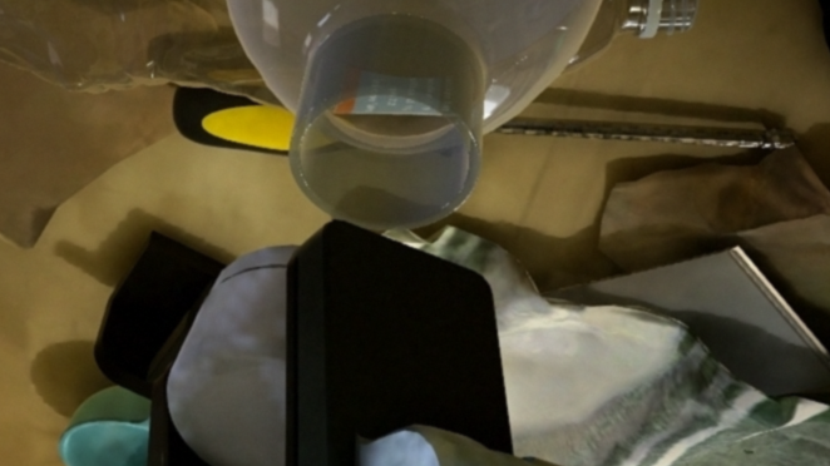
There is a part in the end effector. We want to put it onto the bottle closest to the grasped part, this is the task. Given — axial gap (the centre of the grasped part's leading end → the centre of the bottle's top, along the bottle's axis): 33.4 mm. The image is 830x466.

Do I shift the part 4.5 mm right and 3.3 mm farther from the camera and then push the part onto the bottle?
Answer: Not yet. Swing the part's tail end 9.3 deg right and 3.1 deg farther from the camera, pivoting on its leading end. Then make that move, and slide it straight on.
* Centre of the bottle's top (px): [382, 163]
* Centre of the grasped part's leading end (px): [318, 332]
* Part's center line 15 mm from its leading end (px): [277, 431]
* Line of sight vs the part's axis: 48.4 deg
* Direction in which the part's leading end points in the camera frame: [0.35, -0.66, 0.67]
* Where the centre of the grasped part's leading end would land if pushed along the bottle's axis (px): [351, 140]
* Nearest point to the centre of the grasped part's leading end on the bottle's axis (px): [355, 356]
